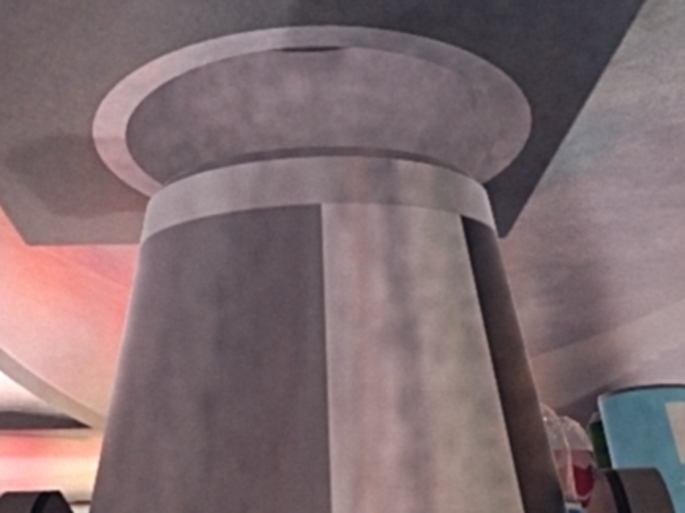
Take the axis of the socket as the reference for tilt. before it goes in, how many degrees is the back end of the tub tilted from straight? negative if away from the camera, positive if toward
-7°
